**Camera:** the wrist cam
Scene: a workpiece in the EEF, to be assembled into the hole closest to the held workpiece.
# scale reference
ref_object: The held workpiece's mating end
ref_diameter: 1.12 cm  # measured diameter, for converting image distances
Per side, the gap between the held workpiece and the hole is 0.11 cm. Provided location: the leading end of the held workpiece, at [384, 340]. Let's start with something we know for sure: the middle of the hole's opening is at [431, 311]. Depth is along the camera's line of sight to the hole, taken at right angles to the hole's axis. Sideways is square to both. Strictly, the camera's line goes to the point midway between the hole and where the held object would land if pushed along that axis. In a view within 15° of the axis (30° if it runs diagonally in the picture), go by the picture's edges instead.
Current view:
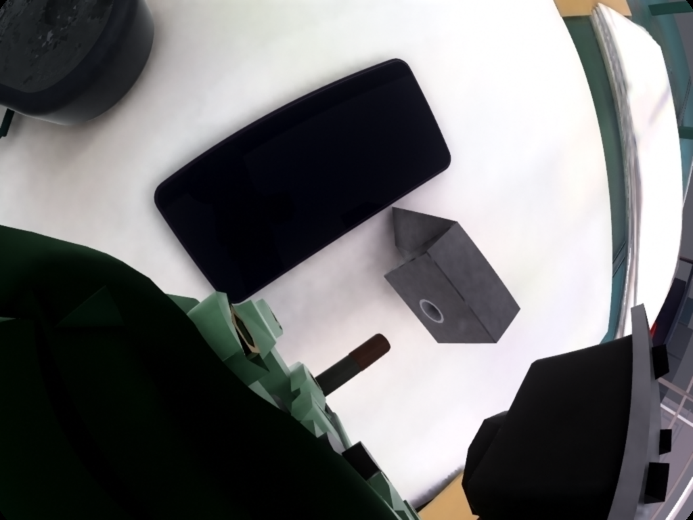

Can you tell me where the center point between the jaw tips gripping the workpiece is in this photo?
[298, 405]
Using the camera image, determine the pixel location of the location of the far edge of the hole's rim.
[427, 314]
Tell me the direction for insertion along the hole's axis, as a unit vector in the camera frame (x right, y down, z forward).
[0.74, -0.59, 0.33]
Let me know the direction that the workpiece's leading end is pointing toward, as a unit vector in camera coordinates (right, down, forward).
[0.79, -0.45, 0.42]
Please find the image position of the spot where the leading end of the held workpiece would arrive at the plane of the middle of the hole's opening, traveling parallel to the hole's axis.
[419, 307]
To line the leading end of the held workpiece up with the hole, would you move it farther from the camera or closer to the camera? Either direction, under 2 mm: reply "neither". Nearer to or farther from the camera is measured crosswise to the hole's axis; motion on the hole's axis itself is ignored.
closer
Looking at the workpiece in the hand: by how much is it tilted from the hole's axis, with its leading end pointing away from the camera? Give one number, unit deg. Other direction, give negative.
+8
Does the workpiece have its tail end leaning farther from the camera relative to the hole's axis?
no
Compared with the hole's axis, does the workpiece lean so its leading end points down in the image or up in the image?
down
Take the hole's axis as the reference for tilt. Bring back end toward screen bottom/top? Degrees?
Toward screen bottom, 6°
